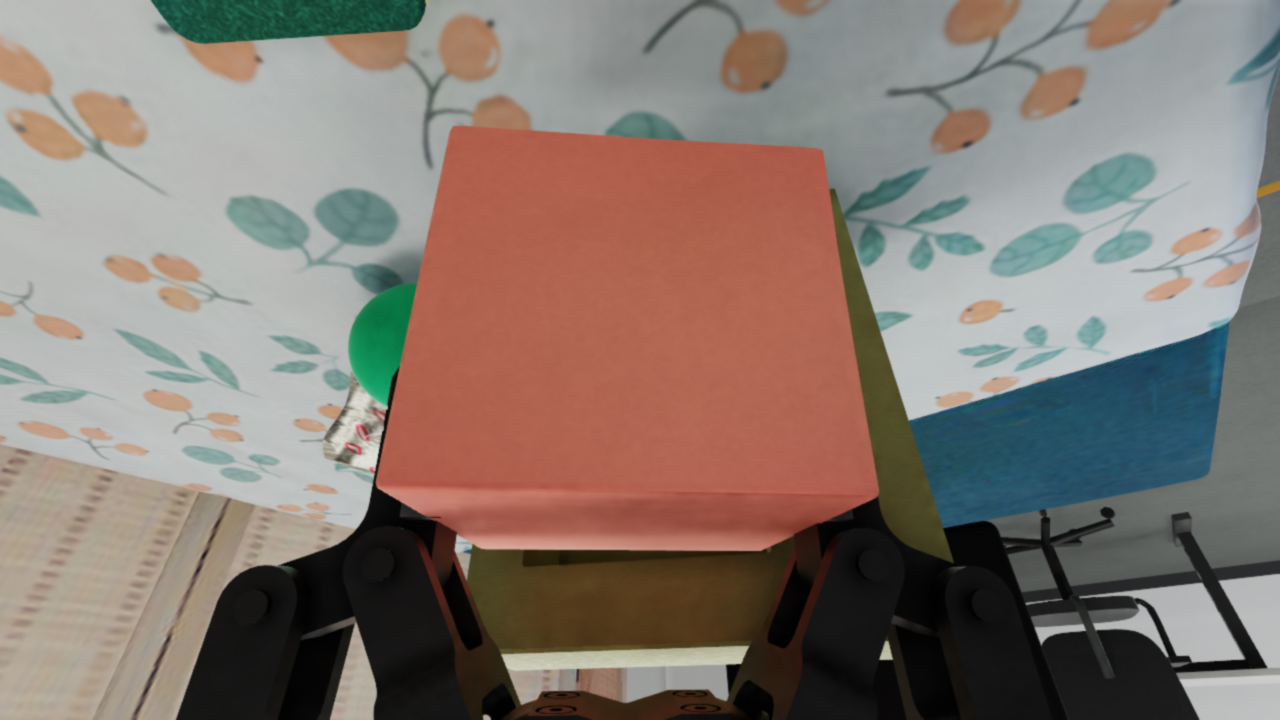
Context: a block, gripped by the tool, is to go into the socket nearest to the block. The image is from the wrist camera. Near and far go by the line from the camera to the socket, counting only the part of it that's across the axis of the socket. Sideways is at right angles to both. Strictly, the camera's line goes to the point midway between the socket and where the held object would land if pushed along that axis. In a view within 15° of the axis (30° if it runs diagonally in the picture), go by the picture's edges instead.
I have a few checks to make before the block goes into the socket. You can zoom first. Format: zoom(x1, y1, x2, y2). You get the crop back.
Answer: zoom(280, 120, 860, 700)
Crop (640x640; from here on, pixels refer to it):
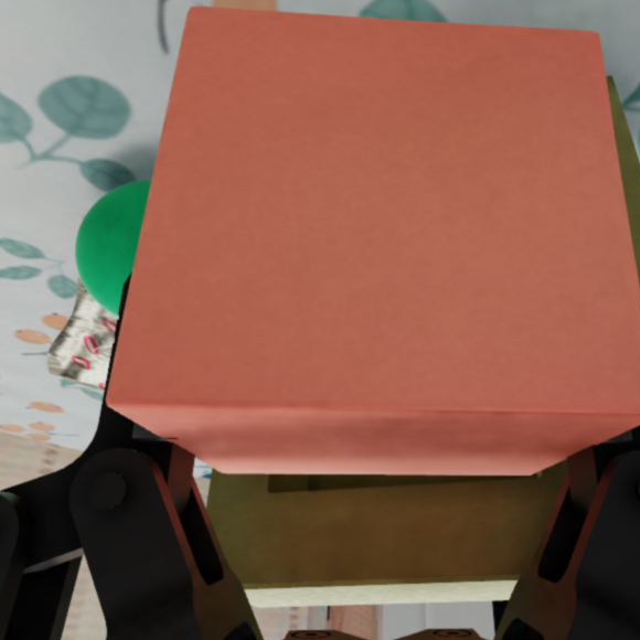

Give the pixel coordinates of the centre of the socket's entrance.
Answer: (398, 363)

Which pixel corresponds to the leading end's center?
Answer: (380, 332)

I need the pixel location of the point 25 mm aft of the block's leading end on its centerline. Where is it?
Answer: (386, 294)

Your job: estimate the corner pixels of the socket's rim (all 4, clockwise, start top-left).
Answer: (289, 278), (511, 253), (543, 477), (266, 493)

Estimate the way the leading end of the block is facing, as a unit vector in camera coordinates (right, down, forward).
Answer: [-0.08, 0.43, 0.90]

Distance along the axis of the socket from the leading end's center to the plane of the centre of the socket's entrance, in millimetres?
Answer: 27 mm

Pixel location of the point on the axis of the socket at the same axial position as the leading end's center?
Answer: (379, 319)

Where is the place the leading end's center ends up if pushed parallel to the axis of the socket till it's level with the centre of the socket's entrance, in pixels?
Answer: (400, 375)

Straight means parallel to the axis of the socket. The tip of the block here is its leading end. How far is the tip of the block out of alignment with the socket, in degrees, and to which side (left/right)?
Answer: 11 degrees, left

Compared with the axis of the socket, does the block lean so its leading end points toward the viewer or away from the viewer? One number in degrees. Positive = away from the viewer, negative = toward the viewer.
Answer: 14

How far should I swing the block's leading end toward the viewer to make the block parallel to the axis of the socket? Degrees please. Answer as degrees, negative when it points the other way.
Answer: 14

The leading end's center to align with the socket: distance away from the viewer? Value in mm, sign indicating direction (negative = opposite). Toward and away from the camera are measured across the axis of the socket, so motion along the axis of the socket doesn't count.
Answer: 4

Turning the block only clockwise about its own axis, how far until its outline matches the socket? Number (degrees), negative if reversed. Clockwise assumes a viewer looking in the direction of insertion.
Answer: -1

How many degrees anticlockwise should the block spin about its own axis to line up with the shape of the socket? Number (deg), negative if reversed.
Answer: 1
